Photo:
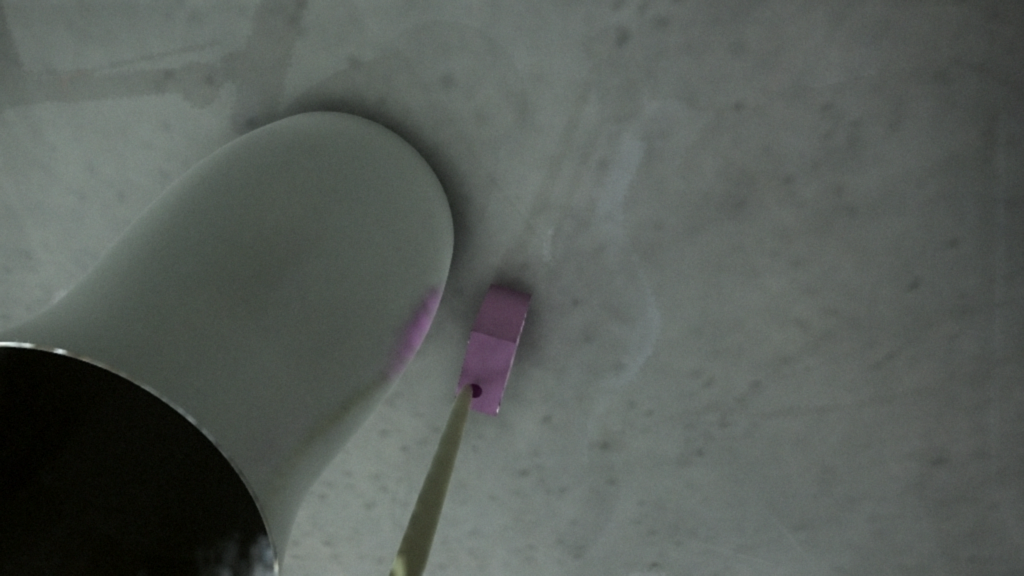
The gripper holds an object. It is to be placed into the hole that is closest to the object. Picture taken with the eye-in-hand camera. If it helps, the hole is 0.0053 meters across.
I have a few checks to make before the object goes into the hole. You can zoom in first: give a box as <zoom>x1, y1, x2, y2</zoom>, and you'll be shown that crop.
<zoom>420, 350, 520, 450</zoom>
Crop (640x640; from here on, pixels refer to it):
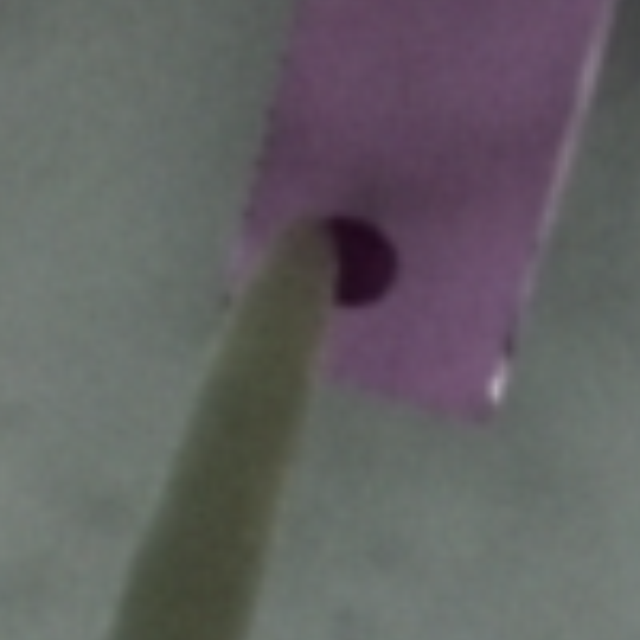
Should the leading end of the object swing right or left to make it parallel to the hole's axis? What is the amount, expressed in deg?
Right, 1°
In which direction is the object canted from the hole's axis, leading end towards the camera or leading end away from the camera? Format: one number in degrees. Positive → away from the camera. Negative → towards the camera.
17
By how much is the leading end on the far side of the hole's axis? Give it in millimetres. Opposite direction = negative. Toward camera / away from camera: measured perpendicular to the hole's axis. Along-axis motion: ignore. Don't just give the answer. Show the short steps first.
Leading end at (308, 232), hole at (346, 261)
Gap along the axis ≈ 1.9 mm
Pushed straight in, it lands at (315, 213)
Its miss has a component of 34.7 px towards the camera
Scale that way ≈ 16.61 px/mm
Offset = 34.7 / 16.61 = 2.1 mm
Final answer: -2.1
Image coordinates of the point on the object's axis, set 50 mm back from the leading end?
(196, 574)
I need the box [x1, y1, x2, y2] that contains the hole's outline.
[295, 216, 398, 306]
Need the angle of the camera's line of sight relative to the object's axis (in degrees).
17°
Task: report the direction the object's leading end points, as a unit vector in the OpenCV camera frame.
[0.05, -0.18, 0.98]
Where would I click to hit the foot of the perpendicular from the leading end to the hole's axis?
(339, 281)
